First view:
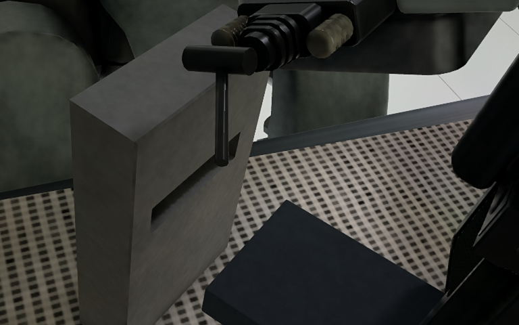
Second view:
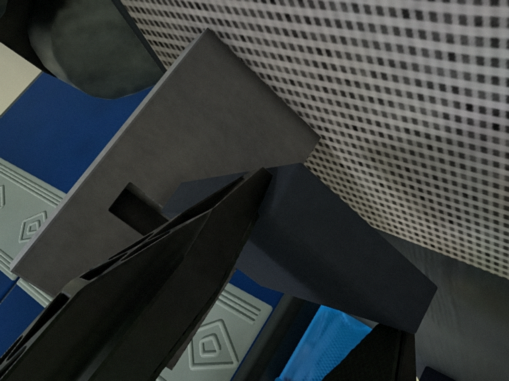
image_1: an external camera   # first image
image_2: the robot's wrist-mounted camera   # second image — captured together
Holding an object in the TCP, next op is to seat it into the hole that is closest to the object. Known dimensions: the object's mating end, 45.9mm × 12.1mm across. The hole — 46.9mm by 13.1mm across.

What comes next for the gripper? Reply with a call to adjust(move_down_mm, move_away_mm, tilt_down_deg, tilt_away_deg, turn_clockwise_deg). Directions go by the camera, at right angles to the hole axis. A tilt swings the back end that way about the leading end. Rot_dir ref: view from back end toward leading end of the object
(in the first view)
adjust(-10.5, 0.0, 1, 0, 1)

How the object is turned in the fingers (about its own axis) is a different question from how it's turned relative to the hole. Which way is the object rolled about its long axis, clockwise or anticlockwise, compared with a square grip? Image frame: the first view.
anticlockwise
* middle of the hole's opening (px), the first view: (197, 180)
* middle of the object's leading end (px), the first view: (245, 251)
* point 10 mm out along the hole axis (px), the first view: (221, 196)
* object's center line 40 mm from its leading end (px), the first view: (354, 322)
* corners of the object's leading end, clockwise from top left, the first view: (286, 198), (279, 220), (200, 310), (204, 289)
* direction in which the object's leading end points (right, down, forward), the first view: [-0.82, -0.50, 0.28]
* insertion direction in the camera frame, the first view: [-0.82, -0.51, 0.28]
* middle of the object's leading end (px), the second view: (222, 236)
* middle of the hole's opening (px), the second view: (168, 232)
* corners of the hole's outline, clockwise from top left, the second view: (129, 181), (223, 252), (205, 280), (107, 210)
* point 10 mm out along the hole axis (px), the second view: (177, 234)
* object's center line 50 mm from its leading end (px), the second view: (302, 248)
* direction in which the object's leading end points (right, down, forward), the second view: [-0.45, 0.02, 0.89]
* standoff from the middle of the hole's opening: 26.9 mm
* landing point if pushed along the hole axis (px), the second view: (194, 232)
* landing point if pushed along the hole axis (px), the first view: (179, 207)

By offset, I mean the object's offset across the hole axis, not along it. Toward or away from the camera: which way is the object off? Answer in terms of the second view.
Away from the camera

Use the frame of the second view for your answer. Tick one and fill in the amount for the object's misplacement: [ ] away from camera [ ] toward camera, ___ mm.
Away from camera, 10.4 mm

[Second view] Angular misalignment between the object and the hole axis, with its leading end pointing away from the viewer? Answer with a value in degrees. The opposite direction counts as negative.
0

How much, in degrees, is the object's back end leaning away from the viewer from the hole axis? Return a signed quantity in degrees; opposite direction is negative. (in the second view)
0
